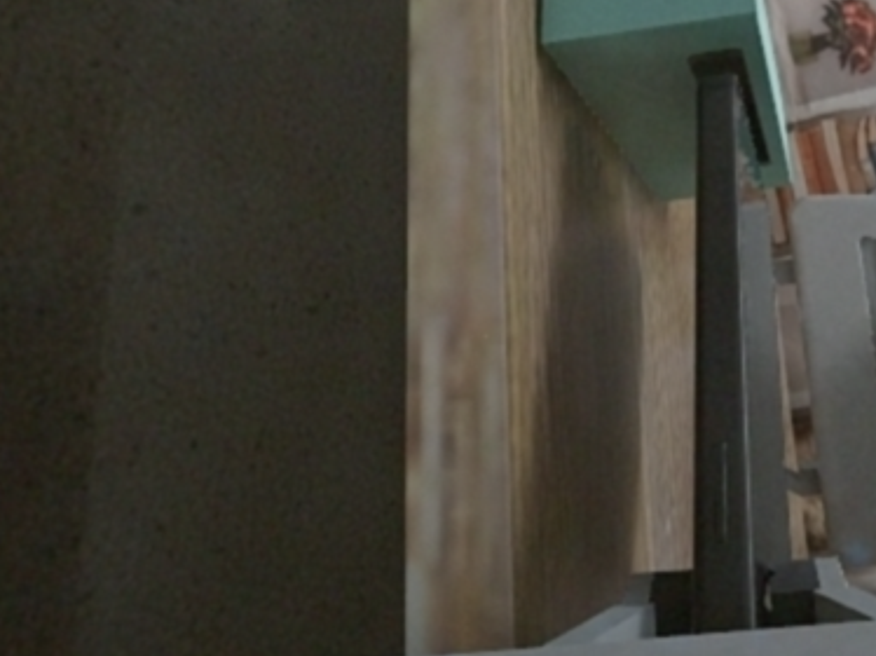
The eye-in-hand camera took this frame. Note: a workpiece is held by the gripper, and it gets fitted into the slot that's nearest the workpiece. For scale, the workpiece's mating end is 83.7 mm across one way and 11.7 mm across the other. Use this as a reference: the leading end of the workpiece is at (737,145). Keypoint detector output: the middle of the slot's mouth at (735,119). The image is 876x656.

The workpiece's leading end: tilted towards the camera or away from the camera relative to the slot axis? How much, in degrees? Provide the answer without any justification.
15° away
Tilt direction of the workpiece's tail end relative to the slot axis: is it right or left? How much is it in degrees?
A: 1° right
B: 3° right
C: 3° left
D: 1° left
C
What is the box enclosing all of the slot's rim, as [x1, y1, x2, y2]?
[689, 54, 769, 166]
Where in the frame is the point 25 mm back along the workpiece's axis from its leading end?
(739,210)
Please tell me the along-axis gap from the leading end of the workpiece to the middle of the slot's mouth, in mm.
10.8
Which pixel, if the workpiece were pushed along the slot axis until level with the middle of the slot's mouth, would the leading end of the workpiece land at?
(734,115)
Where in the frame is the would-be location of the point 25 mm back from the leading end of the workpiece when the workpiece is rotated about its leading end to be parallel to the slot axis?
(744,218)
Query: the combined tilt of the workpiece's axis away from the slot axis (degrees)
15
